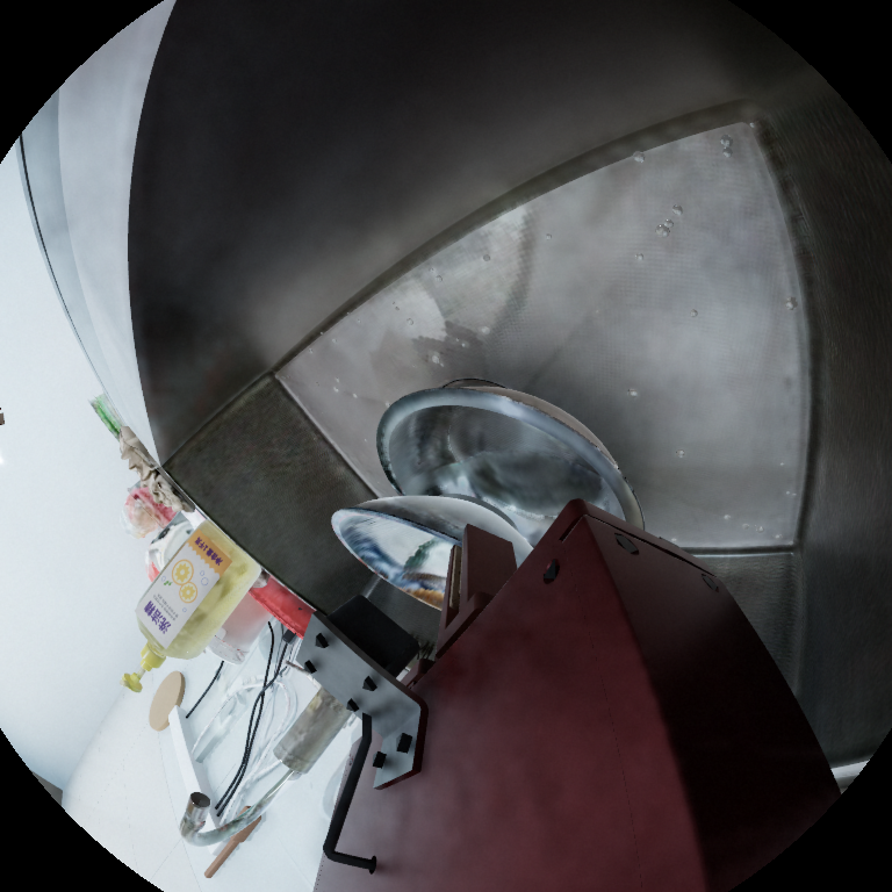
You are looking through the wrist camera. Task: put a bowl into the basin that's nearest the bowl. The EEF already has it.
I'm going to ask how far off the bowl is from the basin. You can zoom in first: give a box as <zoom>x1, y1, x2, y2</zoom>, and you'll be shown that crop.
<zoom>270, 220, 750, 700</zoom>
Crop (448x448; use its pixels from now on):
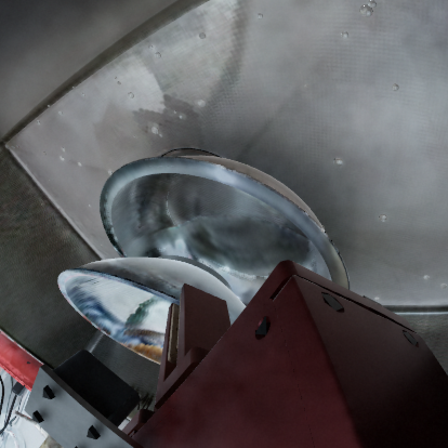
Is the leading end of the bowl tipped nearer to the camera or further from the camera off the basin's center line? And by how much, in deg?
1° nearer
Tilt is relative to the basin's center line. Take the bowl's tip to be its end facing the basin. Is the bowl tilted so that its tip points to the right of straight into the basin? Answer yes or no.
no
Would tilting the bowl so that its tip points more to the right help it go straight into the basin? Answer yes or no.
yes
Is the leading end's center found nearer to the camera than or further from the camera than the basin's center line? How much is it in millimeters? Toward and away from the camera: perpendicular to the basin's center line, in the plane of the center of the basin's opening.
10 mm nearer
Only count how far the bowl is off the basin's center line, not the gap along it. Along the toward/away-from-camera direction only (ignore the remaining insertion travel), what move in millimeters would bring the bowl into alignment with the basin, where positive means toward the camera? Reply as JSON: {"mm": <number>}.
{"mm": -10}
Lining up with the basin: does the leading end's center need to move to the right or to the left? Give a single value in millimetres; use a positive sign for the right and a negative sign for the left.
10
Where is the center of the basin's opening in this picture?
(212, 270)
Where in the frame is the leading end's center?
(191, 281)
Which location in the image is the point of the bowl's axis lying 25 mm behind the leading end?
(178, 309)
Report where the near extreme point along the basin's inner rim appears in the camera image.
(254, 196)
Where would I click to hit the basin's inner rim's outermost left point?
(110, 213)
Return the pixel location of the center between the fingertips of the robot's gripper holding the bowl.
(197, 305)
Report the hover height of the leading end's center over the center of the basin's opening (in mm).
23
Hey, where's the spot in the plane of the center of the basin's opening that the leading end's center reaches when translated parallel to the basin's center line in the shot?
(204, 259)
